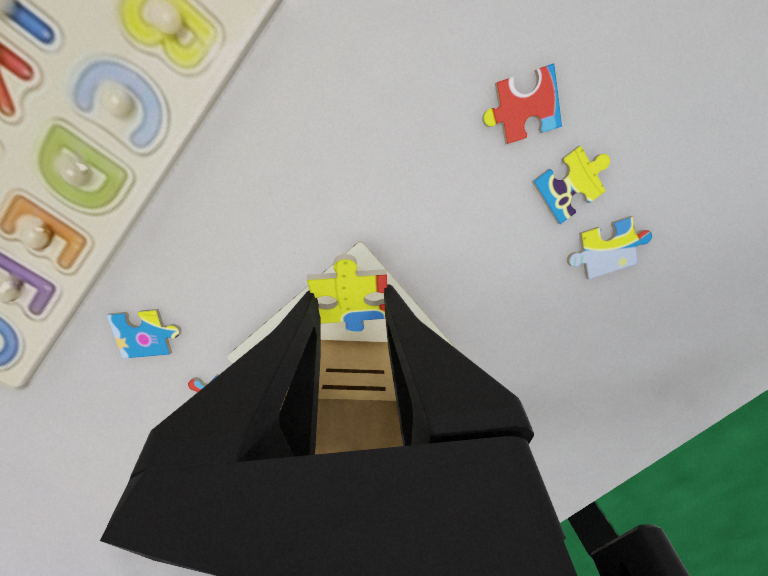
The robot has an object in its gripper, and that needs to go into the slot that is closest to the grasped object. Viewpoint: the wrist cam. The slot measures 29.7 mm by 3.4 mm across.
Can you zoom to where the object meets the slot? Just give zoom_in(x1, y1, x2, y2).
zoom_in(220, 170, 480, 430)
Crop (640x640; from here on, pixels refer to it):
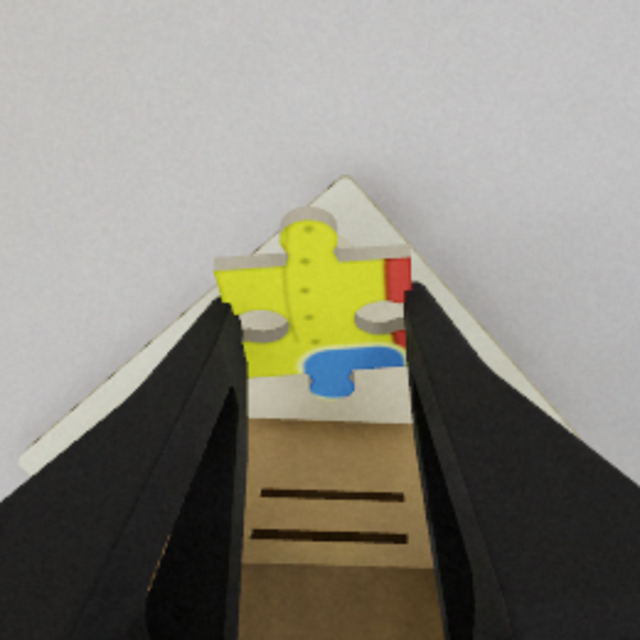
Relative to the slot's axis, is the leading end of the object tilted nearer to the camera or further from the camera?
Further
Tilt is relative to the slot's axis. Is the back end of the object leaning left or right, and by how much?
Left, 6°
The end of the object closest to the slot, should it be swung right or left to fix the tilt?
It should be swung left.
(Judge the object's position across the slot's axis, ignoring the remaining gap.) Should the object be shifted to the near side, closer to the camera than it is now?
Yes
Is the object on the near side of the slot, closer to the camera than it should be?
No
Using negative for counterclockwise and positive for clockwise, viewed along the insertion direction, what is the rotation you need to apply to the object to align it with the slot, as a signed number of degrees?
+3°
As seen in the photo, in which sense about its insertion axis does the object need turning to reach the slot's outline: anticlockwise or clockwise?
clockwise
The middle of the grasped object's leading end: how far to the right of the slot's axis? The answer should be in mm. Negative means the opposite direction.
0
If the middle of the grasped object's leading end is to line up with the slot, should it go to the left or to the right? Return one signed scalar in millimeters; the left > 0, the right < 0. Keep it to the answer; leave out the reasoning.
0
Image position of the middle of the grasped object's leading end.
(333, 394)
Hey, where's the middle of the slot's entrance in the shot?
(329, 536)
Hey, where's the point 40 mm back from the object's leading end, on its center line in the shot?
(311, 249)
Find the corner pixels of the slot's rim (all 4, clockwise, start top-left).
(251, 528), (407, 533), (408, 544), (249, 539)
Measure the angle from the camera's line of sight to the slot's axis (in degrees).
56 degrees
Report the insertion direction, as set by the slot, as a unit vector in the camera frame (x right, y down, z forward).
[-0.06, 0.95, 0.30]
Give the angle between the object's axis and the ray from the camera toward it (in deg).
32 degrees
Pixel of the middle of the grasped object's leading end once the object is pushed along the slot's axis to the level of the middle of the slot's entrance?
(328, 524)
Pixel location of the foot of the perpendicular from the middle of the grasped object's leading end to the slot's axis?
(334, 403)
